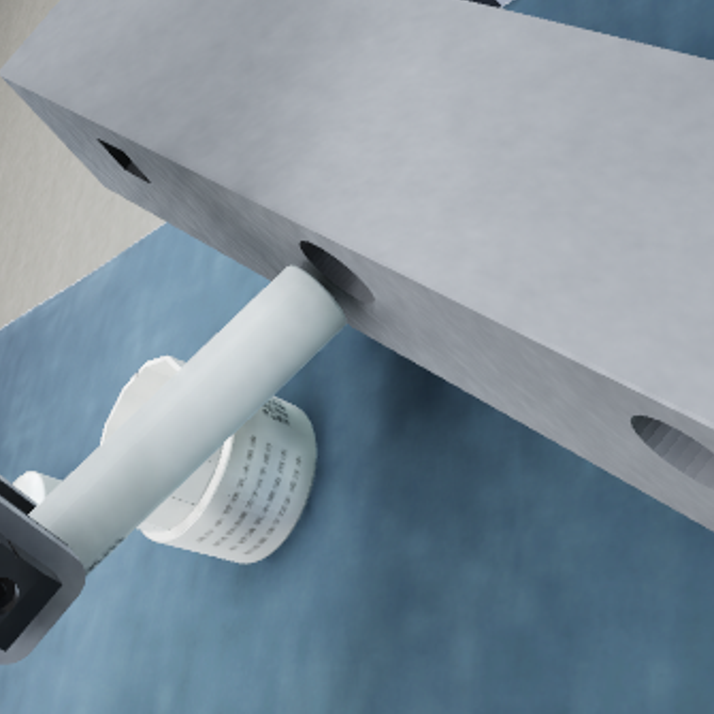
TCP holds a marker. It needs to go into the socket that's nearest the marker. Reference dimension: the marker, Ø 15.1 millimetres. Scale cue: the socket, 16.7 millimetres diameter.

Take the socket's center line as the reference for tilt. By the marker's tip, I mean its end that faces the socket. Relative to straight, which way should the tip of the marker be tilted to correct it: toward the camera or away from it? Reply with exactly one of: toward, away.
toward
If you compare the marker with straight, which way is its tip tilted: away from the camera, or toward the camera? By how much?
Away from the camera, 2 degrees
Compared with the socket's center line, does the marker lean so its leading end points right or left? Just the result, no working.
Right
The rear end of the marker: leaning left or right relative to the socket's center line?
Left
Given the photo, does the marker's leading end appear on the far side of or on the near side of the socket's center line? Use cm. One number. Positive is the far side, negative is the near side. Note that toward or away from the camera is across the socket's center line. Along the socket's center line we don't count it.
1.07
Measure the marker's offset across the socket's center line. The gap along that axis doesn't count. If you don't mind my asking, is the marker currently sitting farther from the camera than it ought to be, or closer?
farther
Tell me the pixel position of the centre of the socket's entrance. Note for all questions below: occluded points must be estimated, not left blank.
[336, 272]
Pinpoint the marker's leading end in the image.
[318, 294]
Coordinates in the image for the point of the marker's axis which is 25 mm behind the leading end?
[220, 388]
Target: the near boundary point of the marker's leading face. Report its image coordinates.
[324, 286]
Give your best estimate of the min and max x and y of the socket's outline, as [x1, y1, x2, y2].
[299, 240, 375, 303]
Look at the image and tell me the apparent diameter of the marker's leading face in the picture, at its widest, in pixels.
83 px
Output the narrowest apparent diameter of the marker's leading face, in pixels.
19 px
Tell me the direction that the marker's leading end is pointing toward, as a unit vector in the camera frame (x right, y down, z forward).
[0.72, -0.69, 0.10]
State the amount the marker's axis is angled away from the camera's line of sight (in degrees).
77 degrees
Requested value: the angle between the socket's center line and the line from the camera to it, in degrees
78 degrees
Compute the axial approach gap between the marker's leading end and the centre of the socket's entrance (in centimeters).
0.29 cm
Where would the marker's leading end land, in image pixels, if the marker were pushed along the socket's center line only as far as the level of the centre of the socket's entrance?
[328, 282]
